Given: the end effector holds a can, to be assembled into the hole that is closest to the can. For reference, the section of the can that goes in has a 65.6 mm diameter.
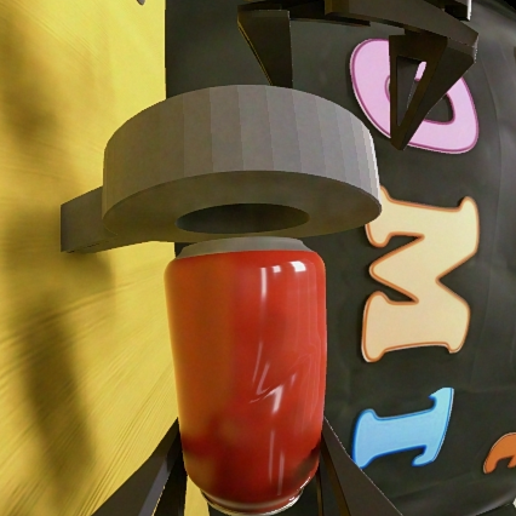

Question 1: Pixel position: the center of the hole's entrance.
[242, 221]
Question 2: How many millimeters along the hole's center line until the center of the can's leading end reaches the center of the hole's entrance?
16.7 mm
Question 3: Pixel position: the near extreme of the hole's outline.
[241, 203]
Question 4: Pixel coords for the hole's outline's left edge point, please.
[176, 226]
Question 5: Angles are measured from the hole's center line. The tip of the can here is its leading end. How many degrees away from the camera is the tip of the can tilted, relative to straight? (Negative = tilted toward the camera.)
-3°
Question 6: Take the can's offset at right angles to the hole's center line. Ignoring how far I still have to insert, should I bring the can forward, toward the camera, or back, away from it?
I should bring it back.
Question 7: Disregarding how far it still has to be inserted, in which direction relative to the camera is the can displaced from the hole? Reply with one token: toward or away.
toward
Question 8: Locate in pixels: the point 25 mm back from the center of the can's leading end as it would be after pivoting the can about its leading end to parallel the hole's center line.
[245, 303]
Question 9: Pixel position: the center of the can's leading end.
[242, 243]
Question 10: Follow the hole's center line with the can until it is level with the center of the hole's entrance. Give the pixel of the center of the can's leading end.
[240, 204]
